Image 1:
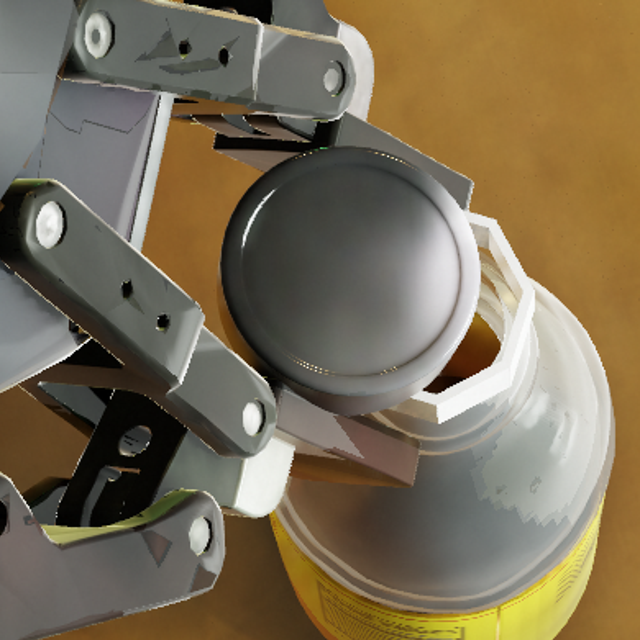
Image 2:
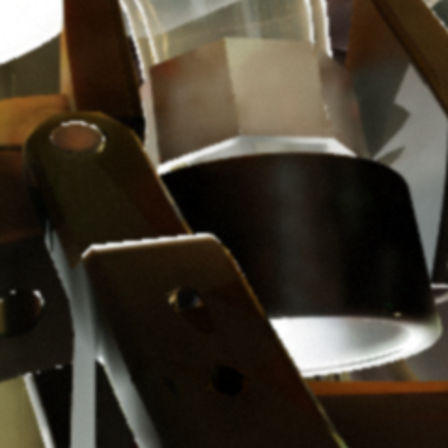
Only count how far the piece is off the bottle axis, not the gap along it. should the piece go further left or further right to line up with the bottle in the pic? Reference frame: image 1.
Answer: further right
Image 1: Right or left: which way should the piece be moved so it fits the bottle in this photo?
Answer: right
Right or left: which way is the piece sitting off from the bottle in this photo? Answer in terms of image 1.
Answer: left
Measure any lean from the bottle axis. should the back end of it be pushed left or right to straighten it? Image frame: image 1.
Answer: left
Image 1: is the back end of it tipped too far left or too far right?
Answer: right
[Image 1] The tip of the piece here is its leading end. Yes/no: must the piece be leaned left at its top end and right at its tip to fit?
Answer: yes
